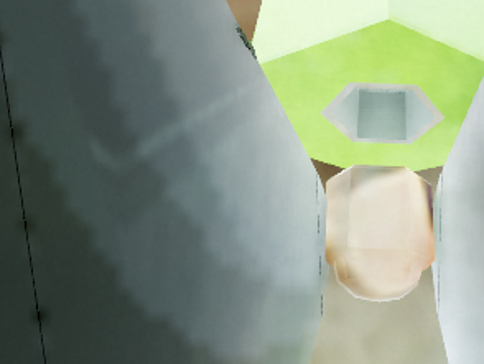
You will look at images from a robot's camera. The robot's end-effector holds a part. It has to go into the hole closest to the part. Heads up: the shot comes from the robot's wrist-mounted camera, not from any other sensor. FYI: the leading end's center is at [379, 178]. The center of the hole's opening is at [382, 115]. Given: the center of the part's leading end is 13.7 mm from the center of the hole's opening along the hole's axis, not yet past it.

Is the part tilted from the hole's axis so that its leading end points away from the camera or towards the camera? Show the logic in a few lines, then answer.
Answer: If it were straight, the part would be seen about 64° from end-on
It's seen about 72° from end-on
Its back end leans 72 - 64 = 8° away from the camera, so its leading end points towards the camera
Answer: Towards

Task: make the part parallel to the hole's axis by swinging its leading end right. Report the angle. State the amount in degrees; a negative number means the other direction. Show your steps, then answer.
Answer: Leading end at [379, 178]
20 mm back along its center line: [376, 297]
If it were straight, that would be at [376, 294]
The difference has a component of 0.8 px right
At about 6.18 px/mm, that's 0.8 / 6.18 = 0.1 mm
Its back end leans asin(0.1 / 20) = 0° that way
Answer: 0

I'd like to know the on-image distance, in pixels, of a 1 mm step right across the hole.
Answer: 4.9

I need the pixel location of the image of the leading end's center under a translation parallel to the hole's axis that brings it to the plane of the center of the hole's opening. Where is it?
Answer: [380, 115]

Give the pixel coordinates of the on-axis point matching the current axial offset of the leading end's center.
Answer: [380, 178]
